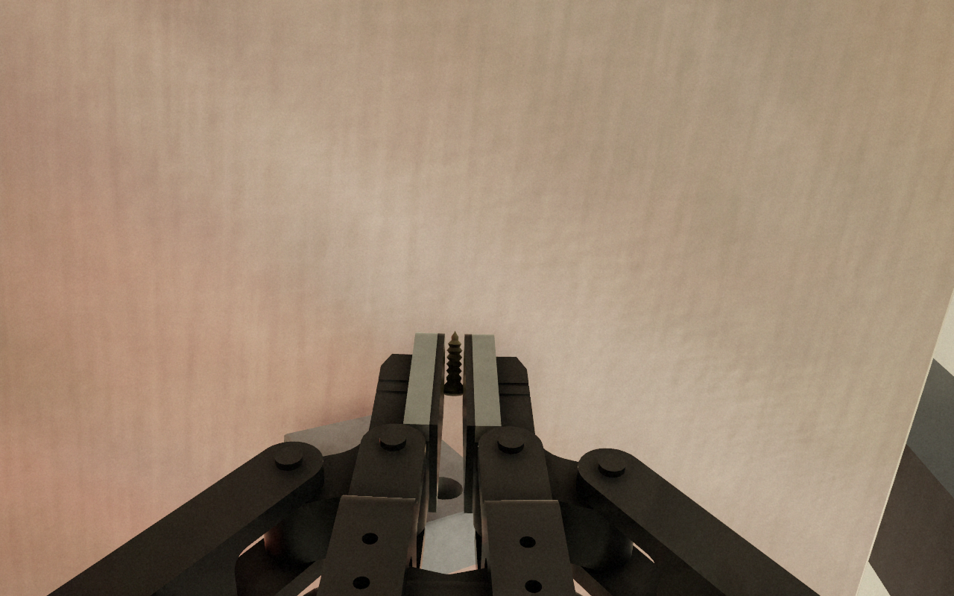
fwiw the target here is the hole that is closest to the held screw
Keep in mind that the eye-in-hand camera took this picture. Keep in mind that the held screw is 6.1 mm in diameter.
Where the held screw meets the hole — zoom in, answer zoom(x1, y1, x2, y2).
zoom(310, 280, 590, 560)
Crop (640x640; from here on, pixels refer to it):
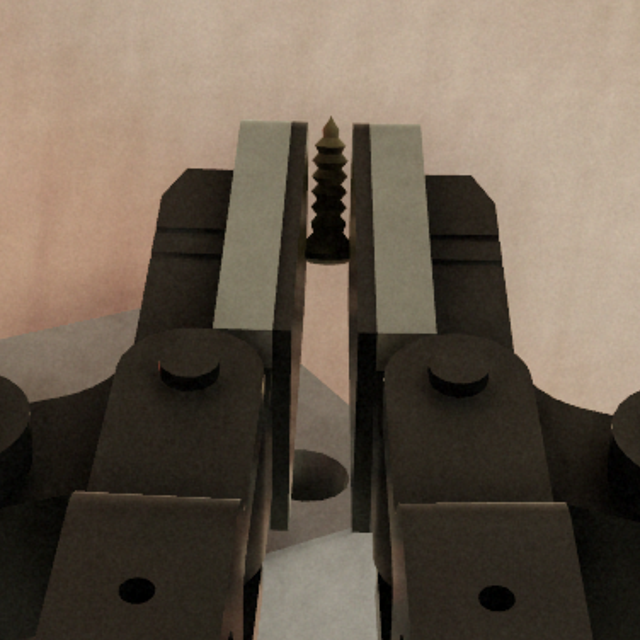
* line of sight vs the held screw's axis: 78°
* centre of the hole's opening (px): (302, 475)

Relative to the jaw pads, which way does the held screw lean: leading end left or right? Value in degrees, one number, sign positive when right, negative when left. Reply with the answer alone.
0

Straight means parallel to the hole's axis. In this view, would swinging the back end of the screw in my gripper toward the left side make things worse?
Yes

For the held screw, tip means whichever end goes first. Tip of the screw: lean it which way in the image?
Left
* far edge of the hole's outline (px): (305, 449)
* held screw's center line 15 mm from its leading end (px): (331, 115)
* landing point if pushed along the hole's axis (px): (305, 464)
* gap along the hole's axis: 24.1 mm
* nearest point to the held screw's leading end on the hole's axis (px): (324, 270)
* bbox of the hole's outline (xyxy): [255, 449, 349, 501]

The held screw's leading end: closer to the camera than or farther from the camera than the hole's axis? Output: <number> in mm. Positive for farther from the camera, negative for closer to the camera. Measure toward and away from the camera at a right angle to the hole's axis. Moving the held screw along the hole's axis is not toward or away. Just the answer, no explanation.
+2.0

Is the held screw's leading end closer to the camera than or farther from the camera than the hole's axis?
farther
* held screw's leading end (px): (327, 261)
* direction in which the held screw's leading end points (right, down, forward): [-0.03, 0.99, 0.10]
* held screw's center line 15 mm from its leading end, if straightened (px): (341, 126)

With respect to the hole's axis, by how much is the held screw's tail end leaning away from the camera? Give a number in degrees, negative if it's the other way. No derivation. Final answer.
+15

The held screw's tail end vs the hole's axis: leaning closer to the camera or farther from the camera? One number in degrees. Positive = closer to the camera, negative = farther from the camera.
-15
